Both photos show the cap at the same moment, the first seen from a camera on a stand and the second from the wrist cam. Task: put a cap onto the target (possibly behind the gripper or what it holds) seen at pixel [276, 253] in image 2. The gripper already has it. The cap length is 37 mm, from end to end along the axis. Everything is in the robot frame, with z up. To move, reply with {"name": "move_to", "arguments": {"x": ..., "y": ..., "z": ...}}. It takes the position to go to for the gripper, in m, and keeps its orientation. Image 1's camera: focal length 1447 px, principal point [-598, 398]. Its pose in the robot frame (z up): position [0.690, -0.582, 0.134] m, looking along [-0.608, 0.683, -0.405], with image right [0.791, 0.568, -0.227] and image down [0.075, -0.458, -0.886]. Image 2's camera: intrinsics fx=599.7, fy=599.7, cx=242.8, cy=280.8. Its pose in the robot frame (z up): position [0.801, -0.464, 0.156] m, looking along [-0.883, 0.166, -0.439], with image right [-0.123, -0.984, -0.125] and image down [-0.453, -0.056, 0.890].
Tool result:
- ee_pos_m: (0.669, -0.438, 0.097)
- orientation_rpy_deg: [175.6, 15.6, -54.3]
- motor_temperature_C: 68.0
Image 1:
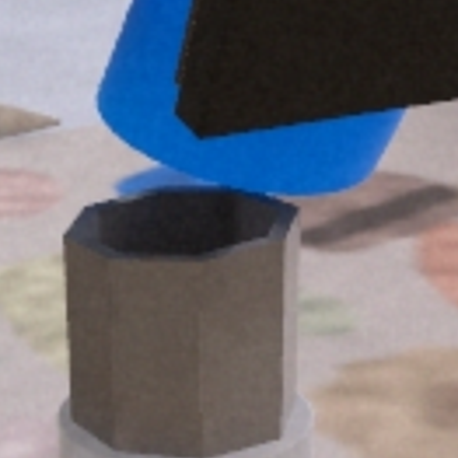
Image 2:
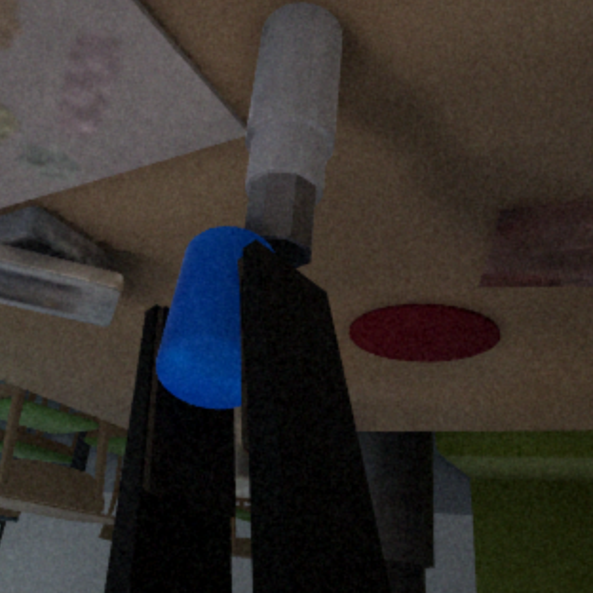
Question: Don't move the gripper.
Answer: {"name": "move_to", "arguments": {"x": 0.669, "y": -0.438, "z": 0.097}}
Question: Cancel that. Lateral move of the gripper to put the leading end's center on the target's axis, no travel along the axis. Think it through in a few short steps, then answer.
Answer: Now at (0.669, -0.438, 0.097)
Move by (-0.002, -0.011, 0.000)
x: 0.669 - 0.002 = 0.667
y: -0.438 - 0.011 = -0.449
z: 0.097 + 0.000 = 0.097
Final answer: {"name": "move_to", "arguments": {"x": 0.667, "y": -0.449, "z": 0.097}}
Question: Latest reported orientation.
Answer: [175.6, 15.6, -54.3]
